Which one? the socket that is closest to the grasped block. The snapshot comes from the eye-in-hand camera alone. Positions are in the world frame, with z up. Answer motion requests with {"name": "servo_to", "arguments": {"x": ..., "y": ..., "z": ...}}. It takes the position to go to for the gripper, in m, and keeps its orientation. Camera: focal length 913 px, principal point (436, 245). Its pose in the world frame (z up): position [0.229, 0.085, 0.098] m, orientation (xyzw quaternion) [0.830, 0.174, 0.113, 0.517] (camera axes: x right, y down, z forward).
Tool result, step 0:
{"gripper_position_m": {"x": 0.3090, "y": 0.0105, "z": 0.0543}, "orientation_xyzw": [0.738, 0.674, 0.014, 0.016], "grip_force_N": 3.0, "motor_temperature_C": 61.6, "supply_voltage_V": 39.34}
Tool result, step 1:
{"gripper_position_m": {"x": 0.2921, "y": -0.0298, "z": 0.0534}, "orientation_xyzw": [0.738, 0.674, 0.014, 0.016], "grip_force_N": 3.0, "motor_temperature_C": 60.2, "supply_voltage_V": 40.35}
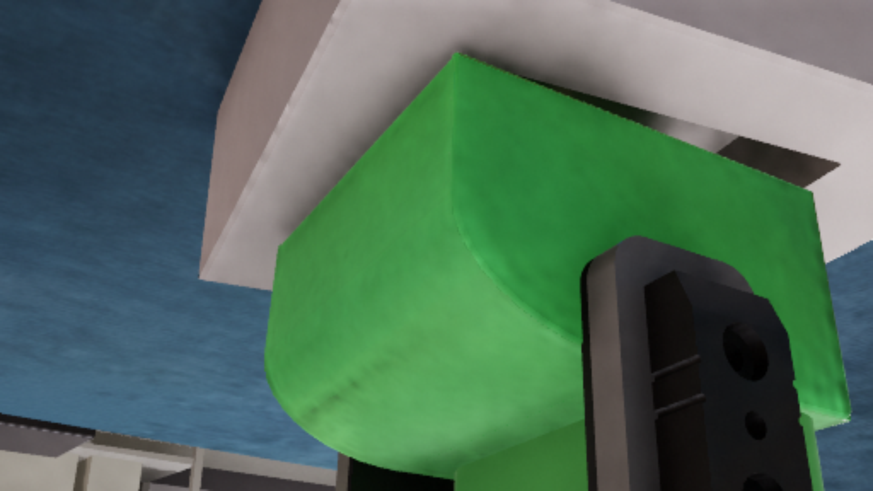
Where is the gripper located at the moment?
{"x": 0.2921, "y": -0.0298, "z": 0.0534}
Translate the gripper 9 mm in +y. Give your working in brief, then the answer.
Now at {"x": 0.2921, "y": -0.0298, "z": 0.0534}
Move by {"x": 0.0000, "y": 0.0090, "z": 0.0000}
x: 0.2921 + 0.0000 = 0.2921
y: -0.0298 + 0.0090 = -0.0208
z: 0.0534 + 0.0000 = 0.0534
Answer: {"name": "servo_to", "arguments": {"x": 0.2921, "y": -0.0208, "z": 0.0534}}
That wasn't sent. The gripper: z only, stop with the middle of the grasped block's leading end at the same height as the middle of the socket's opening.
{"name": "servo_to", "arguments": {"x": 0.2921, "y": -0.0298, "z": 0.0501}}
